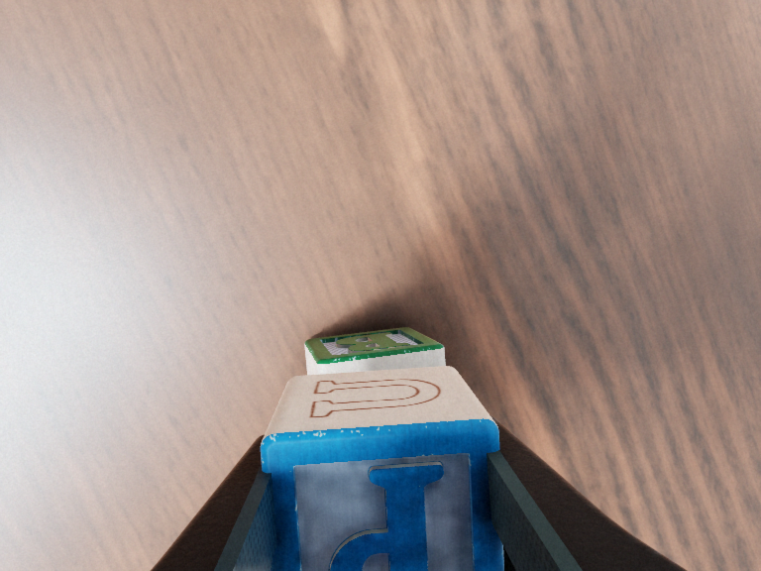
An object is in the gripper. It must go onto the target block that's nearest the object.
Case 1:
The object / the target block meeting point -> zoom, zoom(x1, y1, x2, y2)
zoom(130, 151, 550, 571)
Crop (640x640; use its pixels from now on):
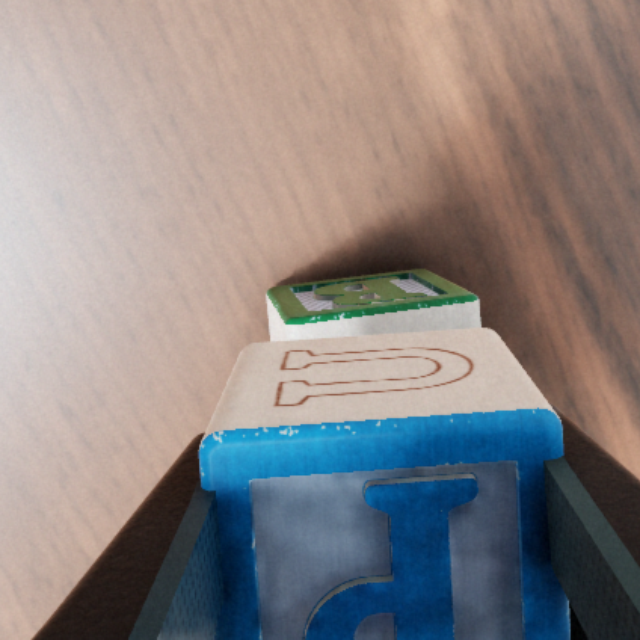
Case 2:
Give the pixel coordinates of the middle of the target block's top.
[394, 405]
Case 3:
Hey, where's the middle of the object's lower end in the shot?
[376, 458]
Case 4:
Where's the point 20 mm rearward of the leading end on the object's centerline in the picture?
[385, 539]
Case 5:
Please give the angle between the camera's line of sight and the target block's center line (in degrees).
22
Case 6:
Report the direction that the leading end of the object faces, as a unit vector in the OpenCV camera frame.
[-0.05, -0.10, 0.99]
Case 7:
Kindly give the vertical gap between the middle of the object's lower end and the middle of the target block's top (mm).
27.6
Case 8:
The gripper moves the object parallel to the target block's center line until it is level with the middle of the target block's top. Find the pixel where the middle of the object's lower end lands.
[334, 393]
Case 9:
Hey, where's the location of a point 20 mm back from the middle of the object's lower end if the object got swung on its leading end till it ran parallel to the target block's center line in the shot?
[424, 532]
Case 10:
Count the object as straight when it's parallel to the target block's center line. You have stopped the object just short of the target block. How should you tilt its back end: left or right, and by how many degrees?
Right, 11°
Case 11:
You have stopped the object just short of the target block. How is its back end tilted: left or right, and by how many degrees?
Left, 11°
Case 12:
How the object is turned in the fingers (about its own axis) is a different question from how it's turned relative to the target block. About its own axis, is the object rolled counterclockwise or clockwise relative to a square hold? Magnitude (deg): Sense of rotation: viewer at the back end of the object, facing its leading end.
1° clockwise
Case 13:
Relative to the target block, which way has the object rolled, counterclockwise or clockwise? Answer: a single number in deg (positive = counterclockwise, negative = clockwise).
-2
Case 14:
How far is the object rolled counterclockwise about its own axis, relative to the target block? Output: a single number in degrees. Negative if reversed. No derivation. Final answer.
-2
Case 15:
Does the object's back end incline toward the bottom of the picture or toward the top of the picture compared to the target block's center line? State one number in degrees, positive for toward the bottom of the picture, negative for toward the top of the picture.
1
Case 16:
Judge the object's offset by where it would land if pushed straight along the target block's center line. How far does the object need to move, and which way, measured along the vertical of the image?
2.5 mm toward the bottom
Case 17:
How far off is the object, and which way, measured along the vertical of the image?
2.5 mm toward the top
